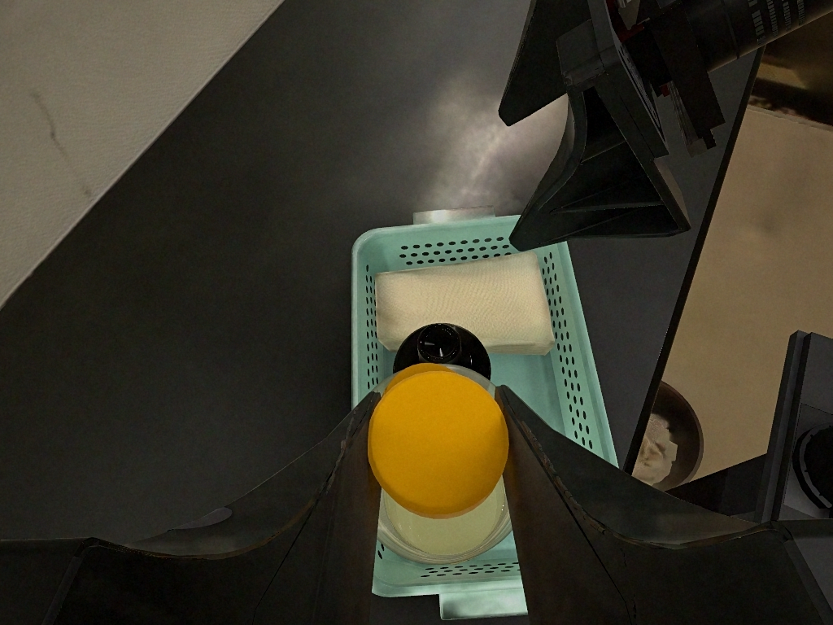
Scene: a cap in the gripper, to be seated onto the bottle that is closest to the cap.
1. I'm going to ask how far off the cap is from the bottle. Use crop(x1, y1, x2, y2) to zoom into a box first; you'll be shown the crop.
crop(290, 215, 700, 625)
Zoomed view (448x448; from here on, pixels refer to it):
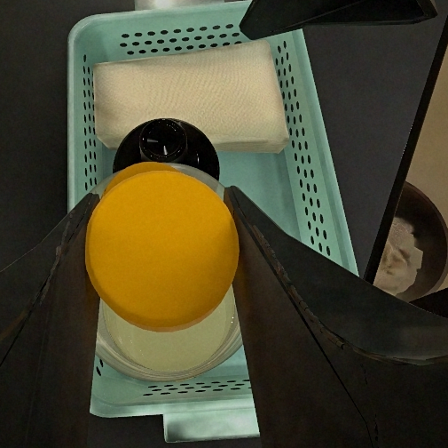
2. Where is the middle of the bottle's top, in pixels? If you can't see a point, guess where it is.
(149, 207)
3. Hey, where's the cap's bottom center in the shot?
(162, 256)
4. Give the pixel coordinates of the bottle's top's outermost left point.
(100, 208)
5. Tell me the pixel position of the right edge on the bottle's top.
(198, 206)
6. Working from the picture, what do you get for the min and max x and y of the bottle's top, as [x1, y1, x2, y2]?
[100, 160, 198, 257]
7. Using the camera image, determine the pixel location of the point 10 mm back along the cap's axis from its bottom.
(161, 247)
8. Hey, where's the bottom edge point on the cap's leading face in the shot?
(164, 332)
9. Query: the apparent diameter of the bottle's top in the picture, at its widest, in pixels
99 px
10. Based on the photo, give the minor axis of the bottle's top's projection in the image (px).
95 px
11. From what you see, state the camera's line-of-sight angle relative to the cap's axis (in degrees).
11 deg
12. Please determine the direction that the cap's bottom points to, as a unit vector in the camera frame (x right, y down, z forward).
[0.07, 0.44, 0.90]
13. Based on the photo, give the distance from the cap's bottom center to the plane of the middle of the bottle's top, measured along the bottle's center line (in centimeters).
1.78 cm
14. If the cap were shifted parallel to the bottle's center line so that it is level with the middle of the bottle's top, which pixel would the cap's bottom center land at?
(165, 270)
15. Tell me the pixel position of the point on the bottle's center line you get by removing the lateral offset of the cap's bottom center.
(145, 186)
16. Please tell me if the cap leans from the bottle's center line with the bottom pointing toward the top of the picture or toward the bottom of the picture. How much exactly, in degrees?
Up, 1 deg
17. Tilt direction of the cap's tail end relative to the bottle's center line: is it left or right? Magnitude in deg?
0 deg
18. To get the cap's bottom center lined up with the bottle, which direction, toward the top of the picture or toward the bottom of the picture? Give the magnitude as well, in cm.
Up, 1.71 cm
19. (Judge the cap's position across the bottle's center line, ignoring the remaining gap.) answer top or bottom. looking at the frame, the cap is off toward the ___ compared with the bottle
bottom
